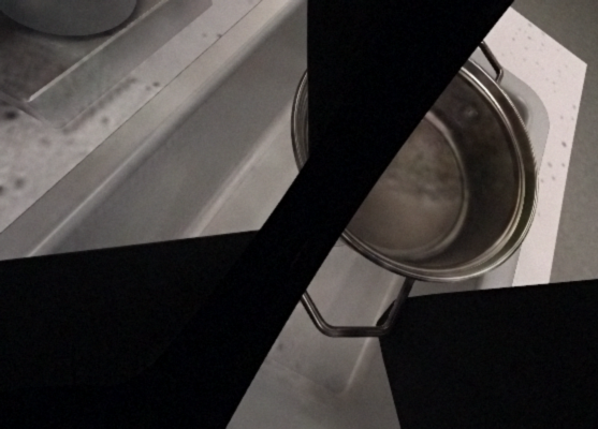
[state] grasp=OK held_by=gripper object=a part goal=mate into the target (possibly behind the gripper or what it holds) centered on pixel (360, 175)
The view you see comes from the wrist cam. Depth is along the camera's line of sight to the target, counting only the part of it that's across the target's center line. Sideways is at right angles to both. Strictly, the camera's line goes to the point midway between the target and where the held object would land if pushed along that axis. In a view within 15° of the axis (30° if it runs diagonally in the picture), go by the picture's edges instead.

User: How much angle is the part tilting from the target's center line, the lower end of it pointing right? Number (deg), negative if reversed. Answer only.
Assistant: -1

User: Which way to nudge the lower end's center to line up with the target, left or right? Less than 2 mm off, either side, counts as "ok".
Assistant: left

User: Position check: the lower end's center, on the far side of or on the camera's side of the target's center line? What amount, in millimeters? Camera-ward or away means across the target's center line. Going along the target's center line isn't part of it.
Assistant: 10.6 mm to the far side

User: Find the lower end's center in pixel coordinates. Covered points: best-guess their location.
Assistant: [393, 173]

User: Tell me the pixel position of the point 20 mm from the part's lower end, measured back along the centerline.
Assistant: [416, 153]

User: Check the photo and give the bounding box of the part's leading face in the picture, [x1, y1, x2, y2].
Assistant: [307, 98, 465, 259]

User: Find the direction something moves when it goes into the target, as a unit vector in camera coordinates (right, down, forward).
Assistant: [-0.26, 0.25, 0.93]

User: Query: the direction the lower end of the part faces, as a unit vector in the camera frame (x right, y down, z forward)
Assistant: [-0.27, 0.24, 0.93]

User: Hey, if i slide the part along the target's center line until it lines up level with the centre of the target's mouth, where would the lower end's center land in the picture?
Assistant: [389, 176]

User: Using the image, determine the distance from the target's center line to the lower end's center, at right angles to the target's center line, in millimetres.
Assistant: 15.0
